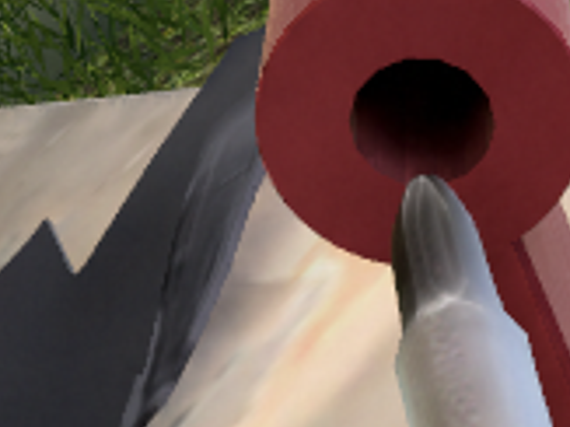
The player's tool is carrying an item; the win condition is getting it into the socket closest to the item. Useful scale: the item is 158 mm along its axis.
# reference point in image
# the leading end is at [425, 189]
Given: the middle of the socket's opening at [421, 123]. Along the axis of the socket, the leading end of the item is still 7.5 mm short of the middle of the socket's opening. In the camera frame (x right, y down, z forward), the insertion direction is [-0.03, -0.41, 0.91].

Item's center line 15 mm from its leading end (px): [449, 294]
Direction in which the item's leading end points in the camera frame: [-0.15, -0.50, 0.85]
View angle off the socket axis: 25°
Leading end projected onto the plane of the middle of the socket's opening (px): [424, 150]
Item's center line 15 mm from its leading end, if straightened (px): [426, 277]
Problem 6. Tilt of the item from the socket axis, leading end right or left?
Left
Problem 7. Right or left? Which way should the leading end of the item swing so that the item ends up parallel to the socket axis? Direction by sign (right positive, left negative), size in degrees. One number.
7
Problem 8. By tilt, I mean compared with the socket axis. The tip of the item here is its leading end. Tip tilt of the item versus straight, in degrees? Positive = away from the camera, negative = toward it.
-6°
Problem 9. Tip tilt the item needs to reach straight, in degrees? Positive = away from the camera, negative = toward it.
+6°
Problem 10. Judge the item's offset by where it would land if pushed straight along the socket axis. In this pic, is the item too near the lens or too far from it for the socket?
Too far
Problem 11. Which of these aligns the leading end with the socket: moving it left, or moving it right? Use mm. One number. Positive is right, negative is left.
-0.2
